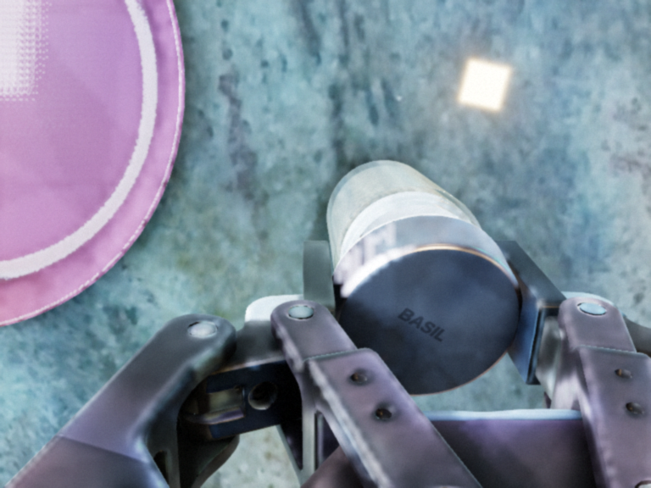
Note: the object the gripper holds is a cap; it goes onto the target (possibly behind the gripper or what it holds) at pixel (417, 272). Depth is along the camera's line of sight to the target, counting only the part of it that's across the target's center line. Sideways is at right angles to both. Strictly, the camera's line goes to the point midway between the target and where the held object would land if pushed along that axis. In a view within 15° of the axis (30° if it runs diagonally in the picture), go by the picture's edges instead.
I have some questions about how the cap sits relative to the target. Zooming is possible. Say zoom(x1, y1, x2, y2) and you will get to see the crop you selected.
zoom(220, 160, 540, 480)
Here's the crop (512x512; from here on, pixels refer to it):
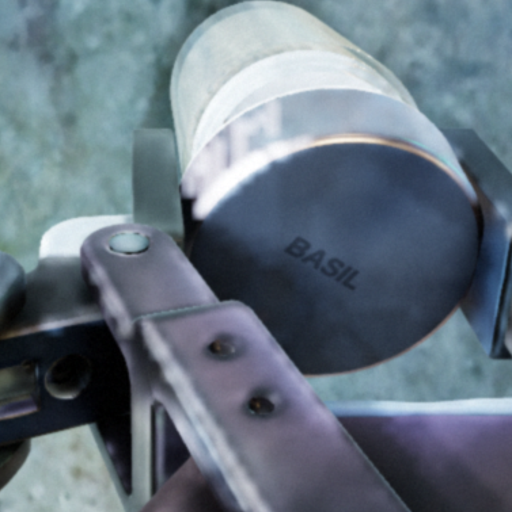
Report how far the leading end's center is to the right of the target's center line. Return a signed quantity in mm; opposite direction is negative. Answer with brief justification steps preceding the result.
Leading end at (316, 210), target at (315, 179)
Gap along the axis ≈ 14.6 mm
Pushed straight on, it lands at (301, 183)
Its miss has a component of 13.8 px to the left
Scale that way ≈ 5.97 px/mm
Offset = 13.8 / 5.97 = 2.3 mm
Answer: -2.3
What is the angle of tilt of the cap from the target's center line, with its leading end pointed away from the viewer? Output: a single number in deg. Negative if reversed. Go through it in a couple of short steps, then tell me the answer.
If it were straight, the cap would be seen about 20° from end-on
It's seen about 38° from end-on
Its tail end leans 38 - 20 = 18° away from the viewer, so its leading end points toward the viewer
Answer: -18
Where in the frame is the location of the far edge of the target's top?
(368, 276)
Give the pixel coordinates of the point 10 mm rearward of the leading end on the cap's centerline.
(330, 250)
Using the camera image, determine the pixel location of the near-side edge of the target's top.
(258, 76)
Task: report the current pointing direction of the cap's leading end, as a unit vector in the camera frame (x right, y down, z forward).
[-0.09, -0.51, 0.85]
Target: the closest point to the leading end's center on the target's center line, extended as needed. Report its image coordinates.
(330, 206)
